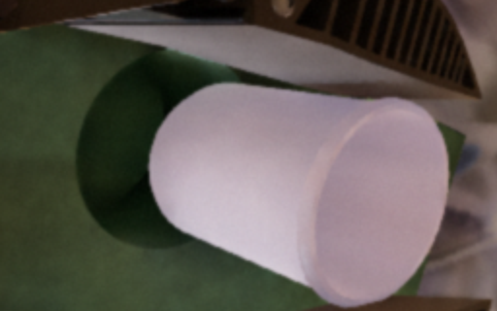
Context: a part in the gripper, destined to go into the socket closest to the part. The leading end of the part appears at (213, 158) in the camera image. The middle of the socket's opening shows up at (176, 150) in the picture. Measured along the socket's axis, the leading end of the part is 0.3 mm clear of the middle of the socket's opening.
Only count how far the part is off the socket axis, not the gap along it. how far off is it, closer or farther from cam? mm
farther, 8.0 mm
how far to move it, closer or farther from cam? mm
closer, 8.0 mm
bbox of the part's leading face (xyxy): [143, 82, 272, 231]
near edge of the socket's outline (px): (81, 125)
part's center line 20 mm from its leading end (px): (303, 183)
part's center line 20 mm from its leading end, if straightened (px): (303, 181)
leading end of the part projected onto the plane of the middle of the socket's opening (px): (211, 157)
